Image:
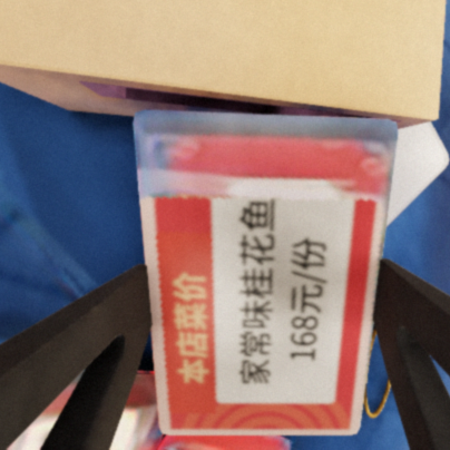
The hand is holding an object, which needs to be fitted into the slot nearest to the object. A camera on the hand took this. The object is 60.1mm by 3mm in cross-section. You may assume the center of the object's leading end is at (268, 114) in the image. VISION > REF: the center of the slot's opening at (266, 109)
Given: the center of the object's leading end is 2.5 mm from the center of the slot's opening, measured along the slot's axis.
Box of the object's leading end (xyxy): [134, 108, 397, 119]
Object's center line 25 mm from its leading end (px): (265, 218)
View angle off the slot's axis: 75°
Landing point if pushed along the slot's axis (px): (268, 103)
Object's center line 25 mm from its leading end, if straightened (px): (264, 223)
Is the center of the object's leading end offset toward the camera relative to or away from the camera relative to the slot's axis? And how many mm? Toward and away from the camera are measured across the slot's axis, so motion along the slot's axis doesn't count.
5.1 mm toward
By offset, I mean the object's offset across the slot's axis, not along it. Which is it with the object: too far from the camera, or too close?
Too close to the camera, 5.1 mm.
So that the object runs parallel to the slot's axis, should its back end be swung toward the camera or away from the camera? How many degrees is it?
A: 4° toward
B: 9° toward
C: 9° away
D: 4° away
B
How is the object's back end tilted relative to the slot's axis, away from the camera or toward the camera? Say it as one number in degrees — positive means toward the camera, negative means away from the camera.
-9
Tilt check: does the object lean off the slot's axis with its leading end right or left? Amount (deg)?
1° left
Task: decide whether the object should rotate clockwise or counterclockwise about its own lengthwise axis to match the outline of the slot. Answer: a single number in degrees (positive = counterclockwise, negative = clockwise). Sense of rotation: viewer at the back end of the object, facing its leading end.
-14
